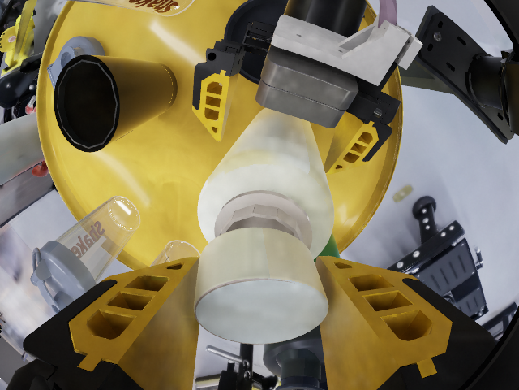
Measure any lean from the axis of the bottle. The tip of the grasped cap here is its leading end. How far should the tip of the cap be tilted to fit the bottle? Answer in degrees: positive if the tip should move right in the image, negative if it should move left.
+9°
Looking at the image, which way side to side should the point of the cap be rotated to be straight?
Right
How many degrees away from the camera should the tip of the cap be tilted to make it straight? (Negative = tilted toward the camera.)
3°
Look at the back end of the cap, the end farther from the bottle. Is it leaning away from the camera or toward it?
Away
